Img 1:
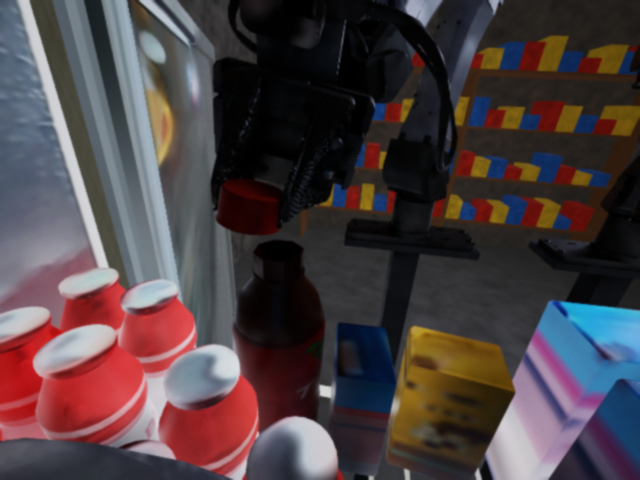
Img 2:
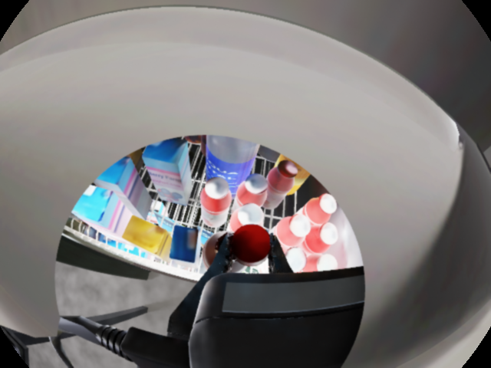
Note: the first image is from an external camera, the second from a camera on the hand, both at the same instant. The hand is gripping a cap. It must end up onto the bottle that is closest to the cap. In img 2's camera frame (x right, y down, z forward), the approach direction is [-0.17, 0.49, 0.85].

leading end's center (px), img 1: [249, 220]
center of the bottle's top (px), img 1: [279, 250]
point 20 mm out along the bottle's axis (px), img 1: [278, 211]
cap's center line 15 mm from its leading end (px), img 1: [254, 190]
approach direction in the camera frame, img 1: [-0.05, 0.91, 0.42]
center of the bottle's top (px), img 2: [230, 245]
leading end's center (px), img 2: [250, 247]
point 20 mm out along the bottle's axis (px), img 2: [233, 240]
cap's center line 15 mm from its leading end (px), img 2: [251, 243]
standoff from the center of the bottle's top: 13.5 mm
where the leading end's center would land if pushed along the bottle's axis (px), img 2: [247, 250]
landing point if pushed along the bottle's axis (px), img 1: [250, 245]
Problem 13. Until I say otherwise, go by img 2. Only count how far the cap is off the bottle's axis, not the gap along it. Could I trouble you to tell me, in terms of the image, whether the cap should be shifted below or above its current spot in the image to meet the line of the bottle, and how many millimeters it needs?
Above, 3.3 mm
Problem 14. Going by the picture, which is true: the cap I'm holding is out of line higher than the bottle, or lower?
lower
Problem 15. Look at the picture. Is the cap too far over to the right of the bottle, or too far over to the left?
right
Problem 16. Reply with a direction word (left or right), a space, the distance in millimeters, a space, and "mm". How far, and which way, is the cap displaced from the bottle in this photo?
right 14.4 mm
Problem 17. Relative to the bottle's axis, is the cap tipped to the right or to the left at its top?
left
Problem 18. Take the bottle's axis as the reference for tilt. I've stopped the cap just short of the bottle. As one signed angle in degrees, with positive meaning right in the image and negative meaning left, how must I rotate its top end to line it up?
11°
